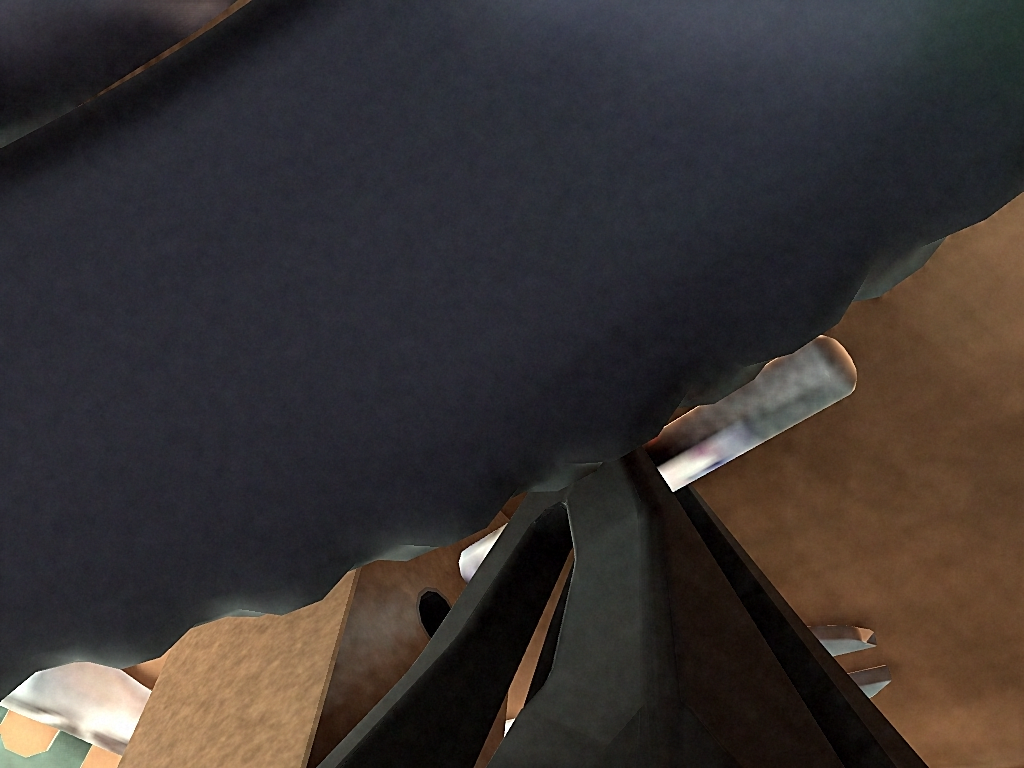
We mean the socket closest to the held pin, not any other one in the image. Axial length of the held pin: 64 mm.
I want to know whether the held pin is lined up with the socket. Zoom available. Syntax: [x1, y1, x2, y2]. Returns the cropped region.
[360, 490, 550, 680]
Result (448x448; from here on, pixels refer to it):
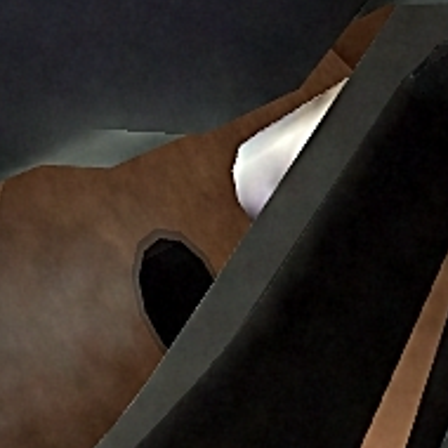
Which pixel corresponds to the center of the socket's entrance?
[183, 301]
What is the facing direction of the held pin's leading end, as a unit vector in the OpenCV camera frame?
[-0.64, 0.48, 0.61]
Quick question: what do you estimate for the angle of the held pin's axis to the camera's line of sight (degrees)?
45 degrees
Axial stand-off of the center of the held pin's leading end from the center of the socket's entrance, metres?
0.0055 m
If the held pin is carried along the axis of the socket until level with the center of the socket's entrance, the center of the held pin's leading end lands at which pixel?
[204, 226]
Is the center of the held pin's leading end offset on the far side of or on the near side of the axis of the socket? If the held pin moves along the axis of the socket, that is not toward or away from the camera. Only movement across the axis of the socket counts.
Far side
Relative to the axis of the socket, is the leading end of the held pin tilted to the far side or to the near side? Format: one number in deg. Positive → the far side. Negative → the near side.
+14
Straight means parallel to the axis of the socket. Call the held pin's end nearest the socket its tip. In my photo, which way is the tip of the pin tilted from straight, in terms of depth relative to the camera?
Away from the camera
